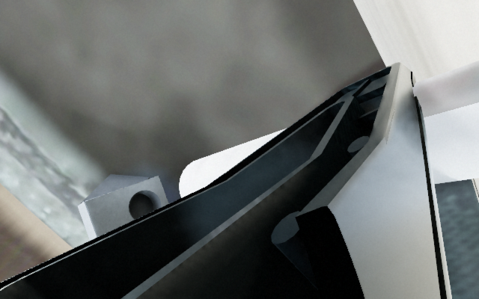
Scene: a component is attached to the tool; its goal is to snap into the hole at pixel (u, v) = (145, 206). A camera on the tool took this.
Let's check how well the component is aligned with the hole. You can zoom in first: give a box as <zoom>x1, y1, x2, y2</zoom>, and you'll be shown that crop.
<zoom>70, 79, 290, 299</zoom>
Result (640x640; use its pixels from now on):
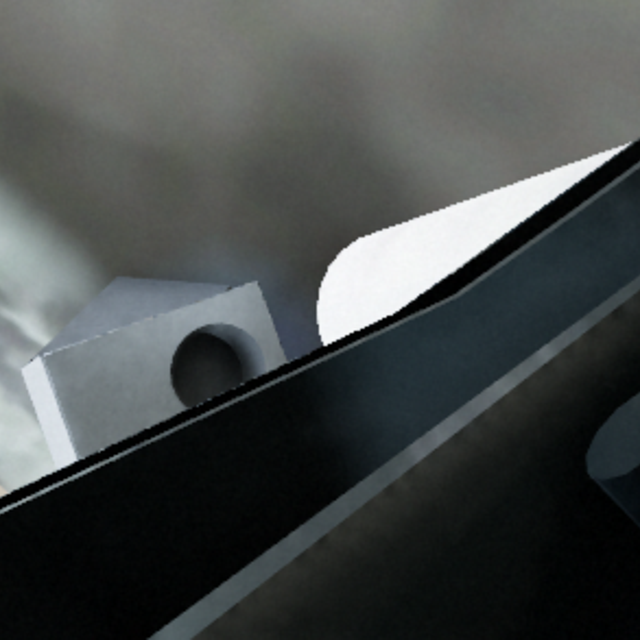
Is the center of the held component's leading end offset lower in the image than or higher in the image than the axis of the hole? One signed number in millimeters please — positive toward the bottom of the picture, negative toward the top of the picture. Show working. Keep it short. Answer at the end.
Leading end at [395, 313], hole at [219, 370]
Gap along the axis ≈ 147.6 mm
Pushed straight in, it lands at [154, 388]
Its miss has a component of 20.8 px toward the bottom of the picture
Scale that way ≈ 3.73 px/mm
Offset = 20.8 / 3.73 = 5.6 mm
So: 5.6
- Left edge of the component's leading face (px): [315, 306]
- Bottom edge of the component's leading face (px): [391, 398]
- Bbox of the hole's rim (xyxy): [170, 322, 265, 419]
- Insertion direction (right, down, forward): [-0.52, 0.23, 0.82]
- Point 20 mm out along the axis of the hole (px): [241, 363]
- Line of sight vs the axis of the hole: 17 degrees
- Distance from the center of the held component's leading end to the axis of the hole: 17.7 mm
